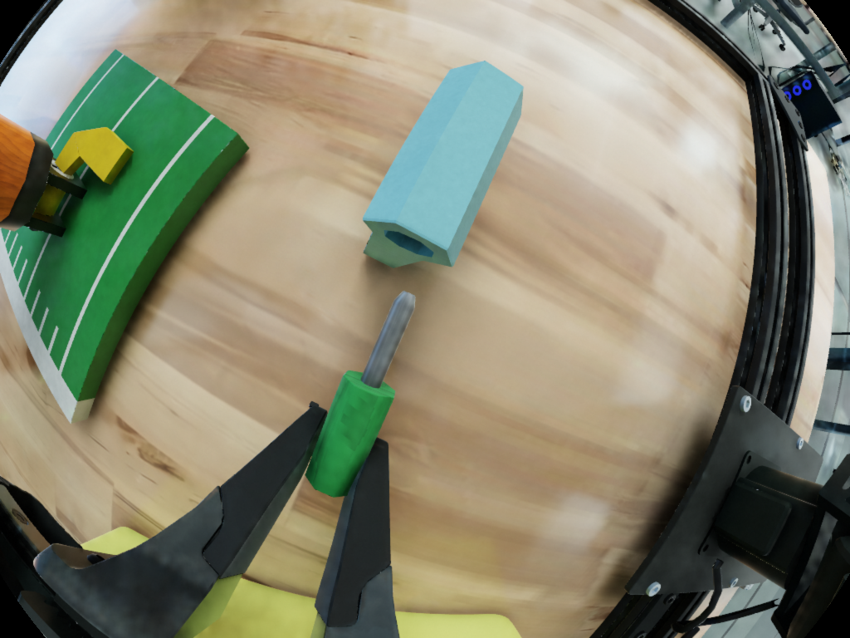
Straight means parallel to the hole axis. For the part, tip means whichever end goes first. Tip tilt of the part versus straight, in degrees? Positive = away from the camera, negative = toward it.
-7°
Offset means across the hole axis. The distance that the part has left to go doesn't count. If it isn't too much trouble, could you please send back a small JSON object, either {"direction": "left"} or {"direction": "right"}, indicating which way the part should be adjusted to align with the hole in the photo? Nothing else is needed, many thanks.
{"direction": "left"}
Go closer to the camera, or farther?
Farther.
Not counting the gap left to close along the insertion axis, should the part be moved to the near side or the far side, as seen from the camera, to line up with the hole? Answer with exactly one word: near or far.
far
